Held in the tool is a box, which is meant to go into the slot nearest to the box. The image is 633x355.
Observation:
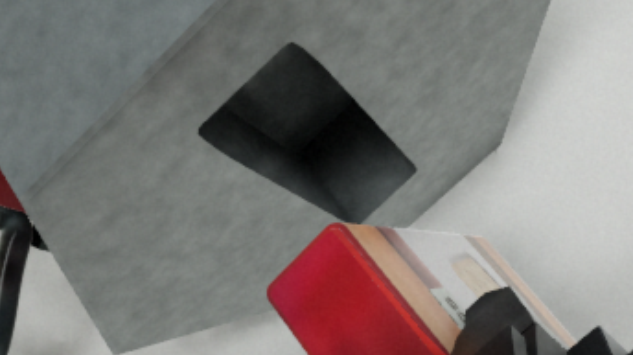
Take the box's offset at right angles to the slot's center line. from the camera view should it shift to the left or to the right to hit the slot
to the right
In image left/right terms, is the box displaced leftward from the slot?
Yes
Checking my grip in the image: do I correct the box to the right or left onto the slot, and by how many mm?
Right, 3 mm
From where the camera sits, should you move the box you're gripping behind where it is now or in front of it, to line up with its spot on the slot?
Behind
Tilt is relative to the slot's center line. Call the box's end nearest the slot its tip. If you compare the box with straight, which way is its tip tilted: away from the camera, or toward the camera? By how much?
Toward the camera, 2 degrees
